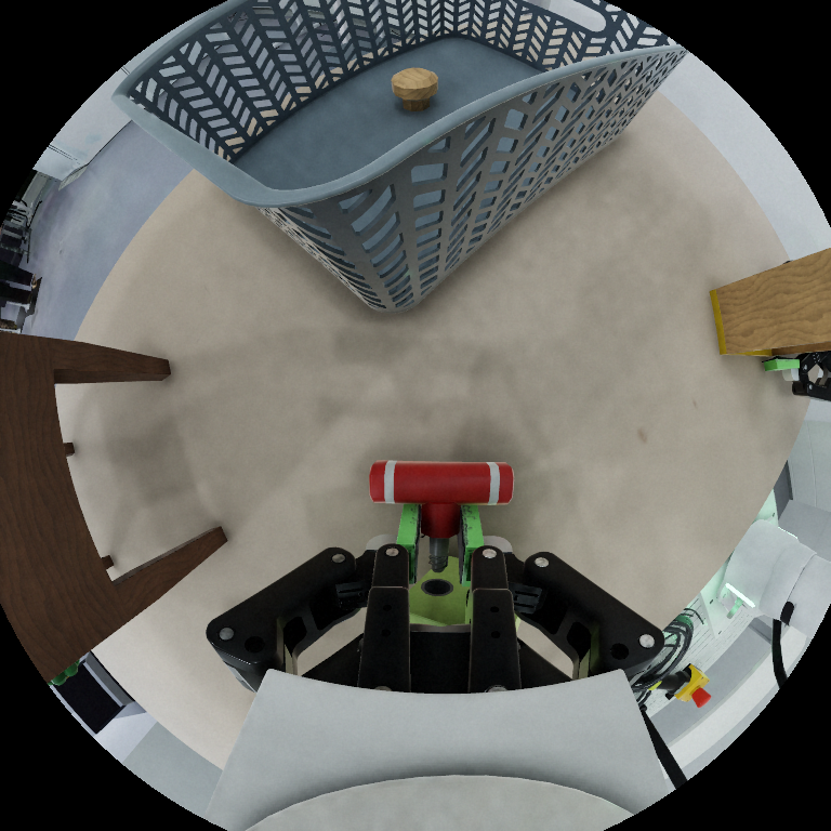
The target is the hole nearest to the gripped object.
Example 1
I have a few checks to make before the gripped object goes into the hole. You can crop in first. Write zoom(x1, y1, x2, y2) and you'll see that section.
zoom(380, 500, 510, 630)
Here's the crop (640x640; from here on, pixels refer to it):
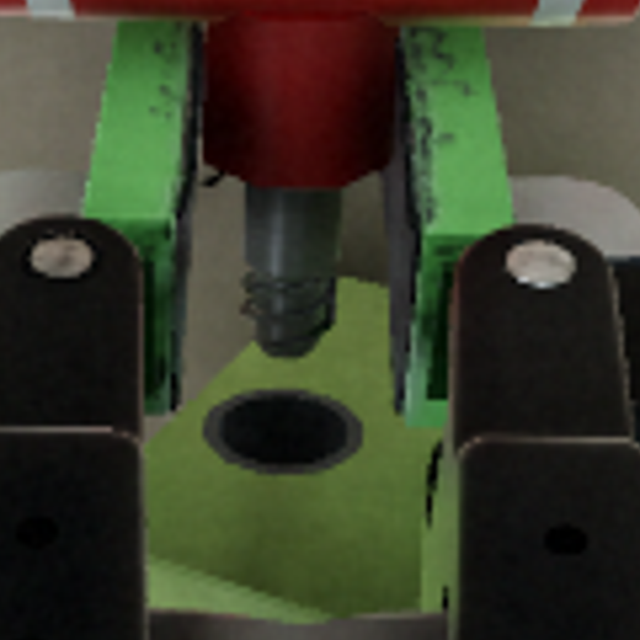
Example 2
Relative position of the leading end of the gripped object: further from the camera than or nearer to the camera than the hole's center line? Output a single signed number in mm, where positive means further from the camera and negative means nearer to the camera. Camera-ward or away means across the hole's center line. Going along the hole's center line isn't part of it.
+1.8
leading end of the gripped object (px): (286, 348)
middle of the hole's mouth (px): (283, 429)
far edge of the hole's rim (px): (285, 395)
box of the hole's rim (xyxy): [218, 396, 348, 466]
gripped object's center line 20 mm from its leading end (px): (294, 178)
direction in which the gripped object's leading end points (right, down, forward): [-0.01, 1.00, 0.06]
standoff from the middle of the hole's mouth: 9.2 mm
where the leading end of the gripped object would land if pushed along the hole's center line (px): (282, 420)
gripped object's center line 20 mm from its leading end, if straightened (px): (296, 177)
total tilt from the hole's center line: 0.7 deg
